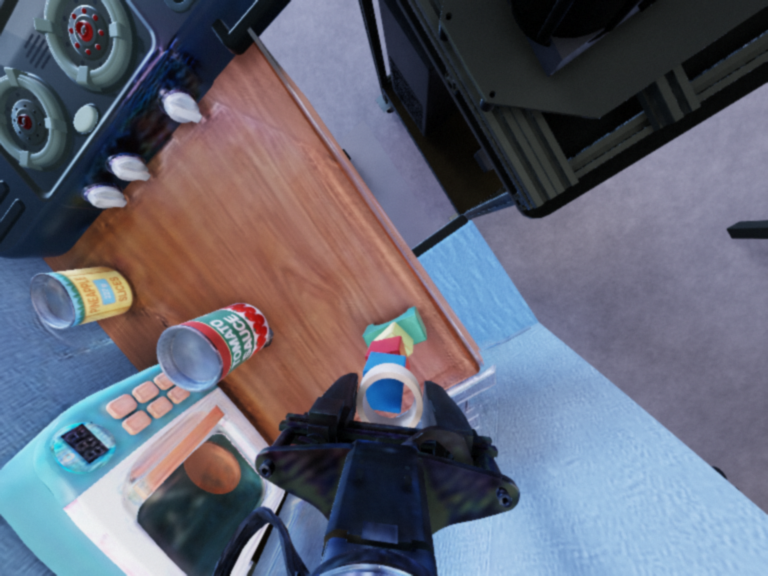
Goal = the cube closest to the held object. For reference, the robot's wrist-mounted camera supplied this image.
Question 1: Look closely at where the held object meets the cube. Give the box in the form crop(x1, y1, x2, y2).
crop(330, 340, 450, 460)
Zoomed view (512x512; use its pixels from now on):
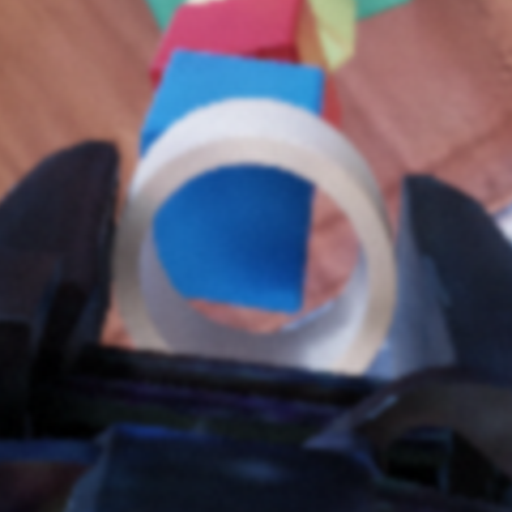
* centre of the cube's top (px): [221, 225]
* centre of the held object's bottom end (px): [256, 227]
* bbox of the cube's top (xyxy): [128, 127, 318, 320]
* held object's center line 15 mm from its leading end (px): [253, 277]
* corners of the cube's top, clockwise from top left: [139, 127], [318, 153], [301, 320], [128, 293]
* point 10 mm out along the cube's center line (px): [212, 265]
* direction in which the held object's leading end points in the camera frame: [0.05, -0.04, 1.00]
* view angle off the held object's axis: 26 degrees
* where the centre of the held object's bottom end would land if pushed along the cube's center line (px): [260, 202]

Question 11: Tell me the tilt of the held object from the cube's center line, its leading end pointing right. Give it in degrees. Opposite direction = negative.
-3

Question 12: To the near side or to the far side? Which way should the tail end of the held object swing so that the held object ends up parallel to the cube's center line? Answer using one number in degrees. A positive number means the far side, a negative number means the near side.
10

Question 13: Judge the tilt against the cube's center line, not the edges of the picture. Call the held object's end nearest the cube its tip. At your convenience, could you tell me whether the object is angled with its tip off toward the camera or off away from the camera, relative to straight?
Away

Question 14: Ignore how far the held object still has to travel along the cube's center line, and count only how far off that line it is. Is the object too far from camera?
No

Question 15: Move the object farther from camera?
Yes
